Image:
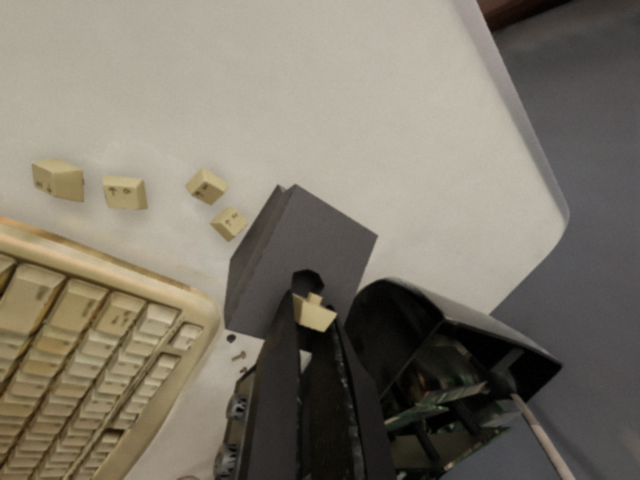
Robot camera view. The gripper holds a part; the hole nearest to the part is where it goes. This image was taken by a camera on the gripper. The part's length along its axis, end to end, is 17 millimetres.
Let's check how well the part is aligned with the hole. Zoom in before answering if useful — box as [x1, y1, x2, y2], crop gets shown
[250, 220, 370, 340]
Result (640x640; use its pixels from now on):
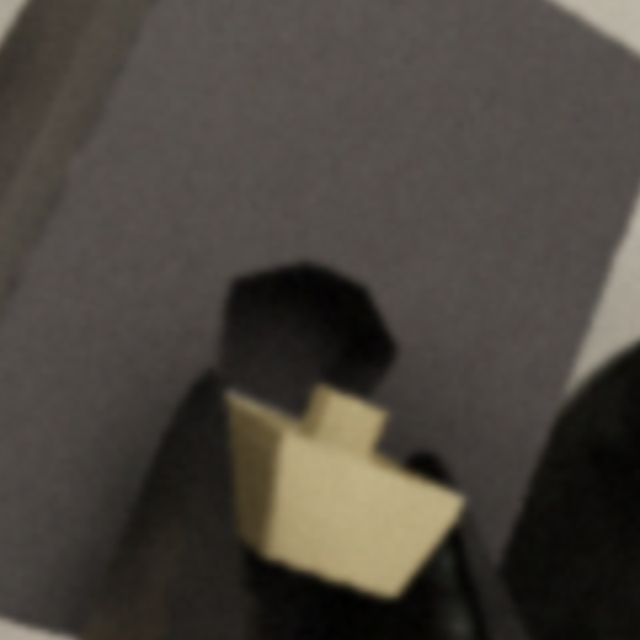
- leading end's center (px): [284, 446]
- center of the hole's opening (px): [306, 345]
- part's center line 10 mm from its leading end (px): [330, 477]
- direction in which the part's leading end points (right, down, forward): [-0.44, 0.01, 0.90]
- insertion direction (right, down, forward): [-0.43, -0.01, 0.90]
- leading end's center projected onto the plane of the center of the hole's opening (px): [272, 438]
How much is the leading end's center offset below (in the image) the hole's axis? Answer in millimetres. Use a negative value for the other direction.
8.2
